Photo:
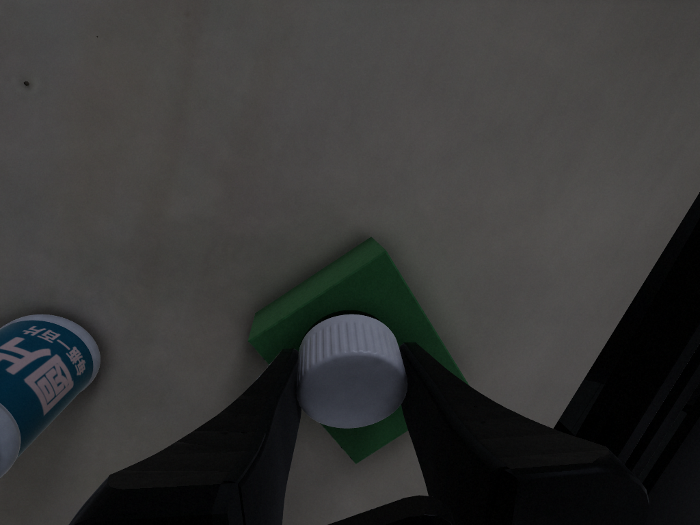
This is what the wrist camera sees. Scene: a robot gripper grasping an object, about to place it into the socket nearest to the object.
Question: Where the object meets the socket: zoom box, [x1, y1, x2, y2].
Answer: [250, 230, 430, 410]
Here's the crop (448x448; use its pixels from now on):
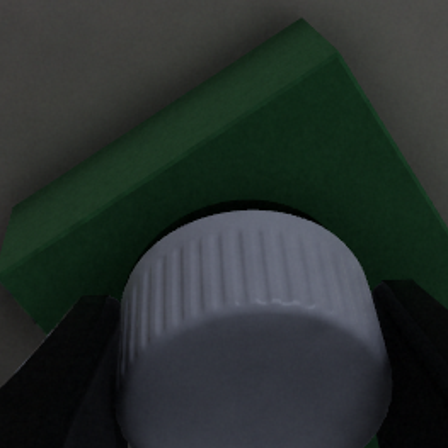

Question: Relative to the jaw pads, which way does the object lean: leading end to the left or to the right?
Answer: left

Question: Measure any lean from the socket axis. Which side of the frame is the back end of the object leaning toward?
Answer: Left

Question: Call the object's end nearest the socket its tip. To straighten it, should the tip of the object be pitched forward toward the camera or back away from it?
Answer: The tip should be pitched back away from the camera.

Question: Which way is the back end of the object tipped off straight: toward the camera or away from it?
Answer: The back end is tipped away from the camera.

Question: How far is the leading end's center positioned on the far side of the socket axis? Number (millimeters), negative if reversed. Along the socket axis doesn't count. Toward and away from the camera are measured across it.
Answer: -6

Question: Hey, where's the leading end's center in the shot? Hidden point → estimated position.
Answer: (245, 306)

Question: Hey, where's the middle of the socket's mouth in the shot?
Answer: (240, 308)

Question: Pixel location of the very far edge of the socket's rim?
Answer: (267, 403)

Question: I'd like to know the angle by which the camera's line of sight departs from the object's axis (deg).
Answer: 44°

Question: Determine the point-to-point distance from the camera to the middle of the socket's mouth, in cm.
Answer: 13.6 cm

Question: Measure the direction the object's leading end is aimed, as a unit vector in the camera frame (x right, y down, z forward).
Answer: [-0.08, -0.48, 0.87]

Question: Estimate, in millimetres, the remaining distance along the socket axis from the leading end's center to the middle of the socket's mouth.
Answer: 10 mm

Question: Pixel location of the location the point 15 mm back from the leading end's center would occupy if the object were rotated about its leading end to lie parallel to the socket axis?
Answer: (263, 368)

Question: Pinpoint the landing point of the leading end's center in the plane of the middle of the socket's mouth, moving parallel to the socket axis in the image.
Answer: (235, 272)
